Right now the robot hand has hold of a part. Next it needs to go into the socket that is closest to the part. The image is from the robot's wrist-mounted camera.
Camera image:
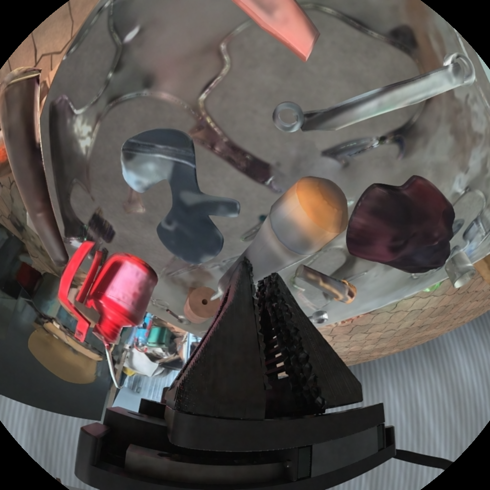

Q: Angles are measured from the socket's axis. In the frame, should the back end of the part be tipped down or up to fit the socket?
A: up
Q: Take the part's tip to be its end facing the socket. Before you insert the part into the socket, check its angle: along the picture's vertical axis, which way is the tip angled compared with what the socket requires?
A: Up
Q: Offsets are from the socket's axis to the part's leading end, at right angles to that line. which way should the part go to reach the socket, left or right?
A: left
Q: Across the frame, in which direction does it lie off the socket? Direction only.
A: right
